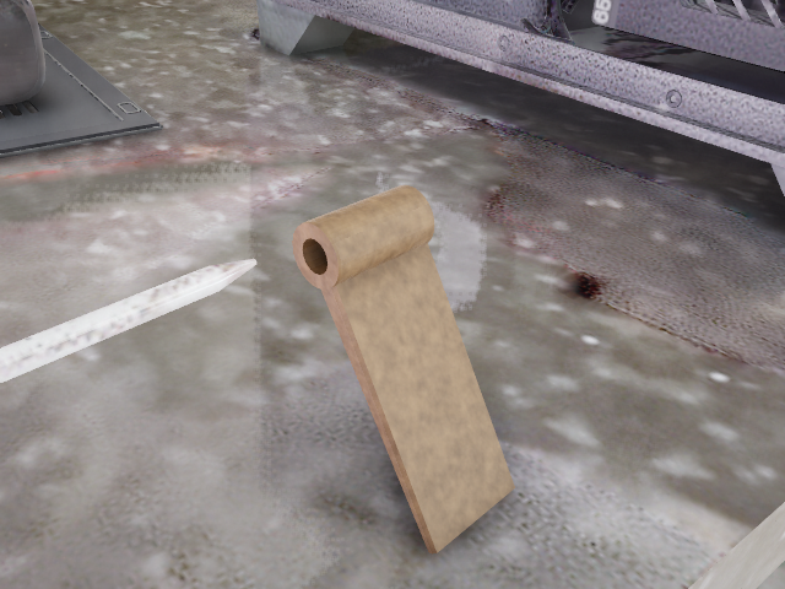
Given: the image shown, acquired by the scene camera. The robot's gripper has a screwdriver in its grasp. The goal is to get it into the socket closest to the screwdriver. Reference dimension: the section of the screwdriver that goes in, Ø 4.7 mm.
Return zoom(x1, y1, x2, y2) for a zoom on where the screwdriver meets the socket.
zoom(90, 110, 430, 450)
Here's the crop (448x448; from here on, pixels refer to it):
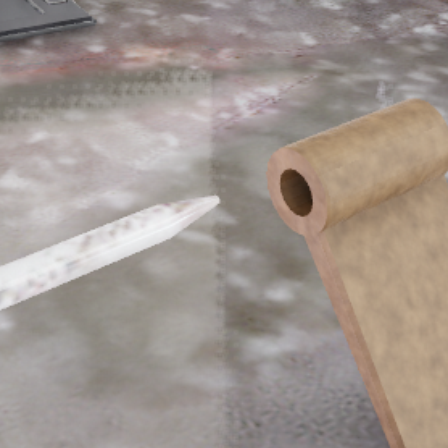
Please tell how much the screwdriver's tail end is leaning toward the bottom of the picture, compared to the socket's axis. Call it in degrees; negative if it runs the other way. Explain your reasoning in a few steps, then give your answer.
Leading end at (217, 199)
20 mm back along its center line: (87, 251)
If it were straight, that would be at (88, 251)
The difference has a component of 0.1 px toward the top of the picture
At about 8.02 px/mm, that's 0.1 / 8.02 = 0.0 mm
Its tail end leans asin(0.0 / 20) = 0° that way
Answer: 0
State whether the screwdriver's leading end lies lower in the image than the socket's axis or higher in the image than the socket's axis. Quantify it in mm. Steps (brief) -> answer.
Leading end at (217, 199), socket at (296, 192)
Gap along the axis ≈ 12.3 mm
Pushed straight in, it lands at (285, 171)
Its miss has a component of 23.5 px toward the top of the picture
Scale that way ≈ 6.94 px/mm
Offset = 23.5 / 6.94 = 3.4 mm
Answer: 3.4 mm higher
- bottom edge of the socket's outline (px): (305, 216)
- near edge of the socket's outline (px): (309, 187)
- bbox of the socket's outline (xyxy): [279, 169, 312, 216]
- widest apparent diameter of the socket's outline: 51 px
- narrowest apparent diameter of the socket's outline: 28 px
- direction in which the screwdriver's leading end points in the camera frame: [0.71, -0.35, 0.61]
